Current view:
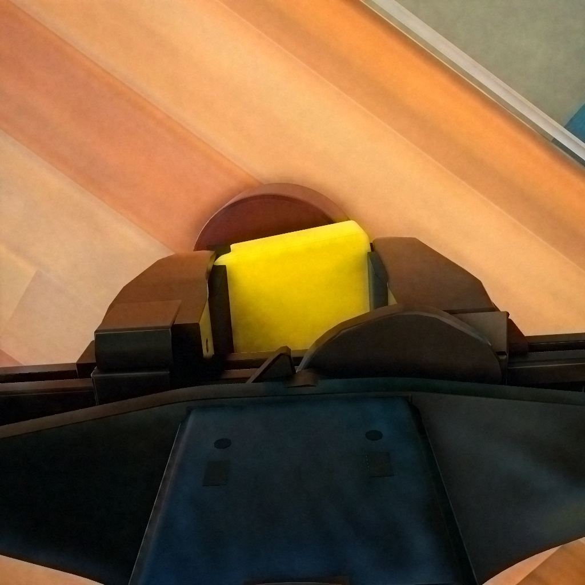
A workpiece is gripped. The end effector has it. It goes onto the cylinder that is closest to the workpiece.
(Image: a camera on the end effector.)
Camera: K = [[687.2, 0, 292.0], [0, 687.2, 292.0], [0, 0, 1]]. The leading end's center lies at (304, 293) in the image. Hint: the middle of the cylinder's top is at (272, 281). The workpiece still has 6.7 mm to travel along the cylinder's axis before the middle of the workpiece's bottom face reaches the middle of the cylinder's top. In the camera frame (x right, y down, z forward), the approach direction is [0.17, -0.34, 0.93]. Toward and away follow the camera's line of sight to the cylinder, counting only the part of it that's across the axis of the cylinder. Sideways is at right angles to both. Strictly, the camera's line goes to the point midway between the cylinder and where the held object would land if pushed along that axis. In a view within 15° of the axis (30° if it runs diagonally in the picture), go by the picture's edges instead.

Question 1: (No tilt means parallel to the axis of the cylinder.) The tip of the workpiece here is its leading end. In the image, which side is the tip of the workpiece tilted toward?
Left

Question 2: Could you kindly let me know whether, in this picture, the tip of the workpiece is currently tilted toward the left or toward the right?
The tip is tilted toward the left.

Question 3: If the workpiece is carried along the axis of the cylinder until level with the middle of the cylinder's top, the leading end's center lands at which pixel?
(308, 283)

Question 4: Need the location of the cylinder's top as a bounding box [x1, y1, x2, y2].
[189, 196, 357, 358]

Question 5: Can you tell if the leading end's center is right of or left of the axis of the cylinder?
Right

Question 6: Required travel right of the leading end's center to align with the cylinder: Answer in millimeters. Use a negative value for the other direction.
-8.0

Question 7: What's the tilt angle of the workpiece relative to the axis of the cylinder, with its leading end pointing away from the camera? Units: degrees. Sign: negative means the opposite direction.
13

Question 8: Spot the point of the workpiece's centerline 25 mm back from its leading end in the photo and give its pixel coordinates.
(303, 316)

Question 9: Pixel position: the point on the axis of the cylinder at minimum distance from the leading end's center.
(266, 290)

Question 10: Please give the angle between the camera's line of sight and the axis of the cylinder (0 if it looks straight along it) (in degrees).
22°

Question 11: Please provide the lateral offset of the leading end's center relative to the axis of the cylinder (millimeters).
8.9 mm
